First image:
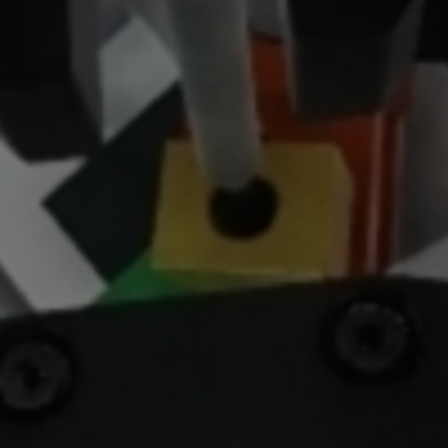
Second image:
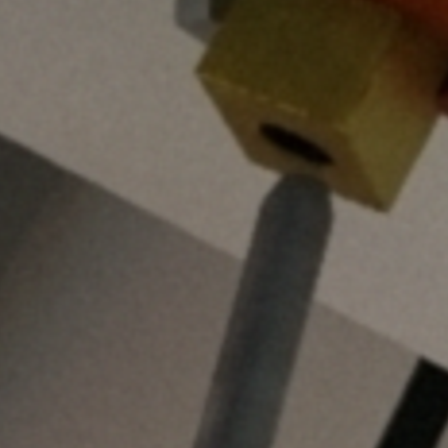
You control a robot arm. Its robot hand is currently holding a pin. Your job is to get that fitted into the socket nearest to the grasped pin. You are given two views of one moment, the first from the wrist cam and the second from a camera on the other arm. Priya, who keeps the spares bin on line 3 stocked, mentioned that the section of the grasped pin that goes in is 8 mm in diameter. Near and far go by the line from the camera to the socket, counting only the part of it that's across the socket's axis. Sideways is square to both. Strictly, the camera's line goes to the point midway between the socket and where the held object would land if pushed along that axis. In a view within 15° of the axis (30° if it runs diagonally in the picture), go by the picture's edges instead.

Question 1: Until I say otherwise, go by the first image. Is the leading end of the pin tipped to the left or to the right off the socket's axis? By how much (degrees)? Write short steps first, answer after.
Leading end at (232, 173)
30 mm back along its center line: (211, 50)
If it were straight, that would be at (165, 87)
The difference has a component of 45.0 px to the right
At about 8.98 px/mm, that's 45.0 / 8.98 = 5.0 mm
Its back end leans asin(5.0 / 30) = 10° that way, so its leading end points to the left
So: Left, 10 deg
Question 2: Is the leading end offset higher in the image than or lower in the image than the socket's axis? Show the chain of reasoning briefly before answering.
Leading end at (232, 173), socket at (242, 205)
Gap along the axis ≈ 3.5 mm
Pushed straight in, it lands at (238, 181)
Its miss has a component of 24.8 px toward the top of the picture
Scale that way ≈ 7.08 px/mm
Offset = 24.8 / 7.08 = 3.5 mm
So: Higher
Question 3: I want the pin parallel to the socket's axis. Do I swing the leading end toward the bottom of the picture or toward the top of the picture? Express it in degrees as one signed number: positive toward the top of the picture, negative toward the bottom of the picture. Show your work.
Leading end at (232, 173)
30 mm back along its center line: (211, 50)
If it were straight, that would be at (165, 87)
The difference has a component of 33.5 px toward the top of the picture
At about 8.53 px/mm, that's 33.5 / 8.53 = 3.9 mm
Its back end leans asin(3.9 / 30) = 7° that way, so its leading end points toward the bottom of the picture
So: 7
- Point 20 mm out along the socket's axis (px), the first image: (203, 157)
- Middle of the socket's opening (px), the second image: (294, 146)
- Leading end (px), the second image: (307, 178)
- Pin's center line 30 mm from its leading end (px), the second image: (239, 424)
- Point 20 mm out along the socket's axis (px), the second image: (215, 292)
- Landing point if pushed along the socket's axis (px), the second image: (320, 153)
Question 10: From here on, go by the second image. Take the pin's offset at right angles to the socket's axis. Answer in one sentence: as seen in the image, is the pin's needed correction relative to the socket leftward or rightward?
Its needed correction is leftward.
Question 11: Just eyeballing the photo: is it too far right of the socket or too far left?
It's too far right.
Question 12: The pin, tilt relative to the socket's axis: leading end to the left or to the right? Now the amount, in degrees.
Left, 11 deg
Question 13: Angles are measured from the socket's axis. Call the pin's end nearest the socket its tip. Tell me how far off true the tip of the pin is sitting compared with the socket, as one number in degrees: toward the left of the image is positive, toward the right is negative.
11°
